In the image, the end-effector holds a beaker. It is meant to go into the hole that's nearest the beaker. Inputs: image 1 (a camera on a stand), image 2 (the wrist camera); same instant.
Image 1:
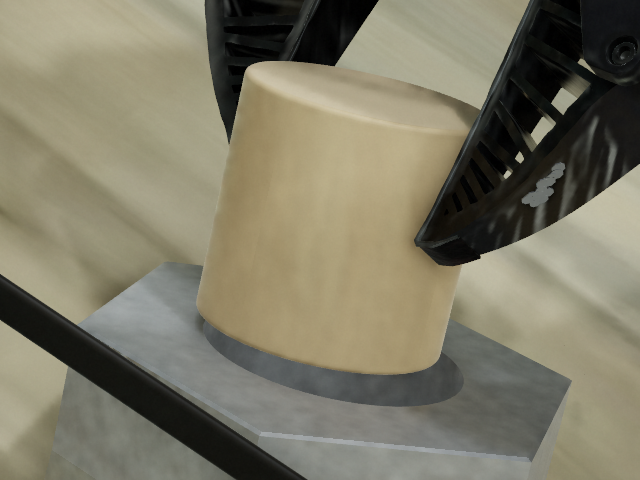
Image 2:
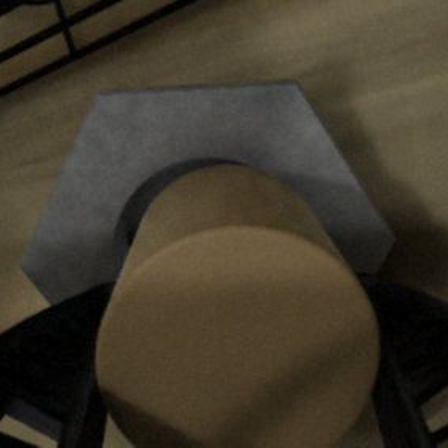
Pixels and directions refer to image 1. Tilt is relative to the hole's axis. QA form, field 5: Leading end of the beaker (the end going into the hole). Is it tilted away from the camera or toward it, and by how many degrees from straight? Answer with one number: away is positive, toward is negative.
-2.1°

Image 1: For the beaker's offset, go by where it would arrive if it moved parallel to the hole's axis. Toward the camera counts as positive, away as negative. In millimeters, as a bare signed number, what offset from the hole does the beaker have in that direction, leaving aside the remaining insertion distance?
-3.7

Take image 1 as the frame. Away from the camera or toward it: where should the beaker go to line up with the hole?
Toward it

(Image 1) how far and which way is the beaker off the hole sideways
4.8 mm left
